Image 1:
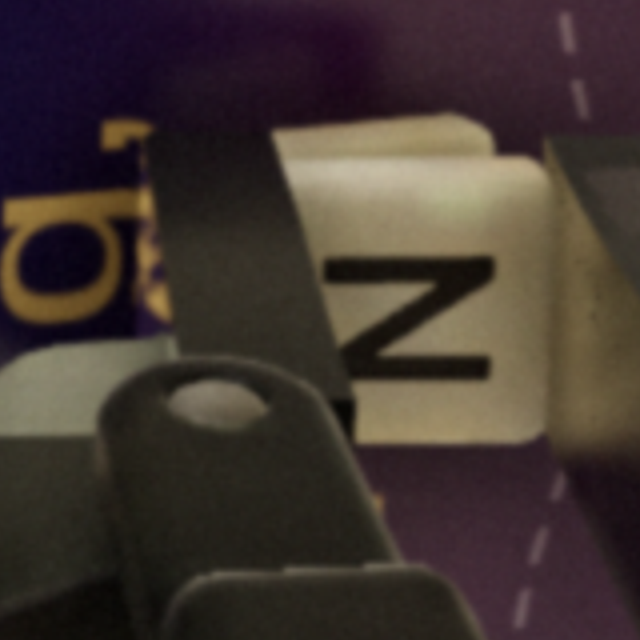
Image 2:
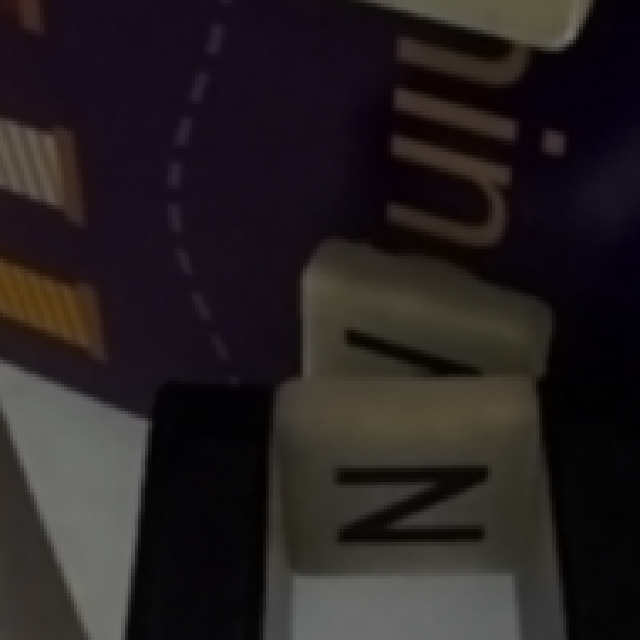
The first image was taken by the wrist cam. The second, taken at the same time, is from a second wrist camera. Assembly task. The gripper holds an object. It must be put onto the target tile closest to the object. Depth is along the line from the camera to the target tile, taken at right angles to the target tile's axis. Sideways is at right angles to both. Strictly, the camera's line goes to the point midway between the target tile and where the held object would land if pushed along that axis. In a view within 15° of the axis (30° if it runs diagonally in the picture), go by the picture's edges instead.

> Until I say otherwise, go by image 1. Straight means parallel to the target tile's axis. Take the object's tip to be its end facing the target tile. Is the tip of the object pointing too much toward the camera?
No
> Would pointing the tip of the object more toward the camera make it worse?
No
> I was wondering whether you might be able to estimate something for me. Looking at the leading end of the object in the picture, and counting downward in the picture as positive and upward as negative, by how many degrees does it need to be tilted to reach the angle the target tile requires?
+17°
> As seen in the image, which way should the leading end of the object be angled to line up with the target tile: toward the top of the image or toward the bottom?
bottom
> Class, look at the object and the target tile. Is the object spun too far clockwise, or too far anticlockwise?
anticlockwise
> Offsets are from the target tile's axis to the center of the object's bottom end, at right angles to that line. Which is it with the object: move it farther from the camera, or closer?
Move it farther from the camera, 2.6 mm.
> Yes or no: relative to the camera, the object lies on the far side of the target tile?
No
